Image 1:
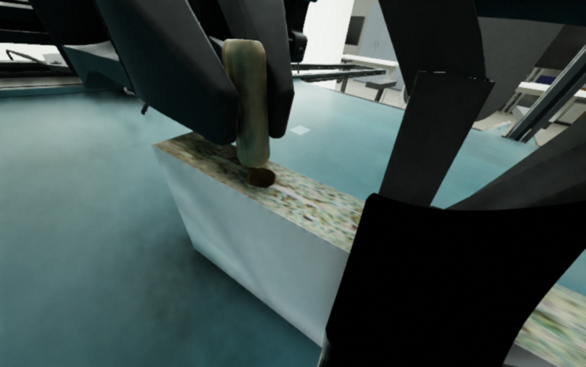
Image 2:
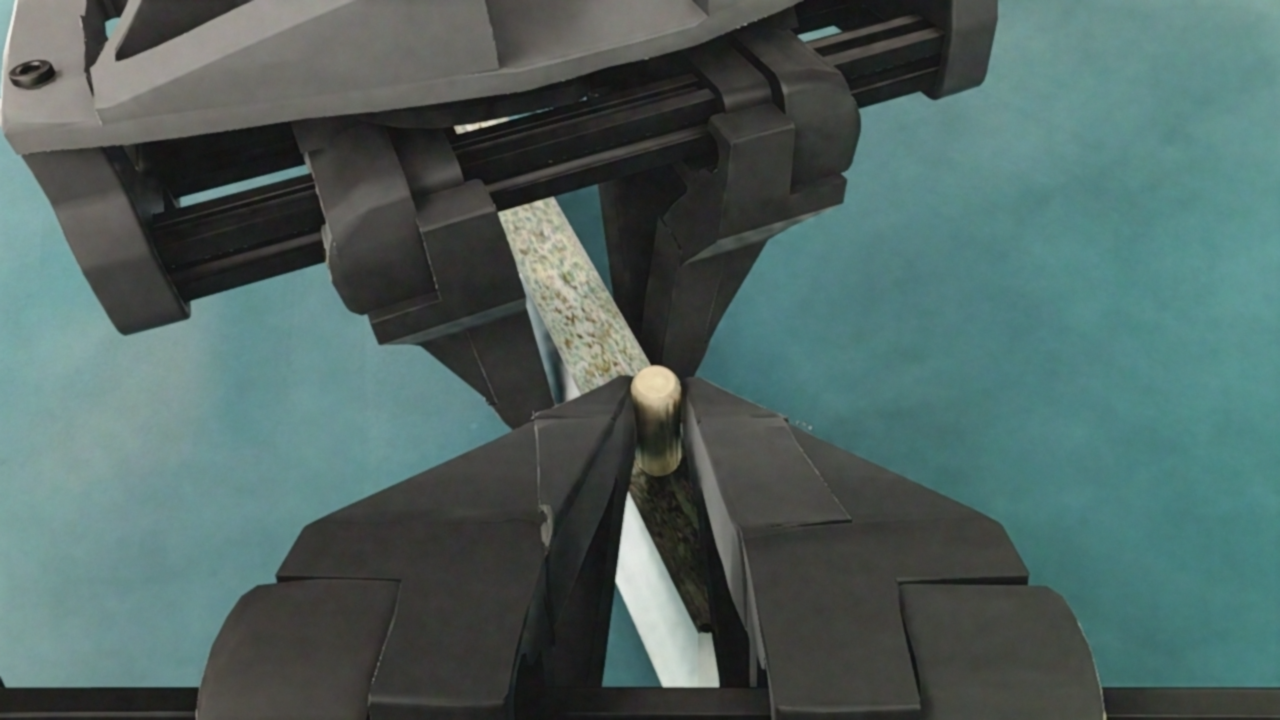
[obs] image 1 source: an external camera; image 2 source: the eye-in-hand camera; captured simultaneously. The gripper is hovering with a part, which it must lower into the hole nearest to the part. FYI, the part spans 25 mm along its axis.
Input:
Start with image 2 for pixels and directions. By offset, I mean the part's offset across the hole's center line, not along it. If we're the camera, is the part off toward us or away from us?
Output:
toward us
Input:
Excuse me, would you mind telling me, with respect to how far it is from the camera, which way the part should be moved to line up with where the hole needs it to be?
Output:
Farther from the camera
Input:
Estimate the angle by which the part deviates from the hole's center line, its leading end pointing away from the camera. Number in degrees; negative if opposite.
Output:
+6
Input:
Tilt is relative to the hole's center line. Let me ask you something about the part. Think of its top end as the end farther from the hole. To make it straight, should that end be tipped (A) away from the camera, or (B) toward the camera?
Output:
A
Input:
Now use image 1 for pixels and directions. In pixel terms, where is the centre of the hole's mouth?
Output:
[261, 177]
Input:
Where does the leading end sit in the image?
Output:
[254, 162]
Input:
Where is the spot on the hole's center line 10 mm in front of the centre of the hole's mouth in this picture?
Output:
[261, 141]
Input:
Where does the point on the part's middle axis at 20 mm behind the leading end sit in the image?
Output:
[246, 70]
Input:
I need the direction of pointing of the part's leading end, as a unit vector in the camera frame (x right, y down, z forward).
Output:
[-0.03, 0.83, 0.56]
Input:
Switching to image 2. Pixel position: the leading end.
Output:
[658, 462]
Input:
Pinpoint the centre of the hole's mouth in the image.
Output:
[658, 457]
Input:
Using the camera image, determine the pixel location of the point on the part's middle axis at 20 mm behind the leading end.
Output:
[656, 397]
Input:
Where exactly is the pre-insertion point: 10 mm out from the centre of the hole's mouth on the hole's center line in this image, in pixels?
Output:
[656, 422]
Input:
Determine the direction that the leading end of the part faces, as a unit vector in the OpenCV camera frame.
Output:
[0.03, 0.61, 0.79]
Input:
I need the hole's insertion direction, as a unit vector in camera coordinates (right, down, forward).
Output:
[0.05, 0.69, 0.73]
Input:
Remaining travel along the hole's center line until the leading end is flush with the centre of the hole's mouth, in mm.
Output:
3 mm
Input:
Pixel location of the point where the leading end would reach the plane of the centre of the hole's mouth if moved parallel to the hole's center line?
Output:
[658, 471]
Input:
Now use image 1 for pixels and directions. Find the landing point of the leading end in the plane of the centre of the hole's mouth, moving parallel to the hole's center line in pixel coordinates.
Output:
[255, 171]
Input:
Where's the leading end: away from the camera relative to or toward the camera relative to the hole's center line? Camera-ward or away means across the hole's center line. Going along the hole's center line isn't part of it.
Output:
Away
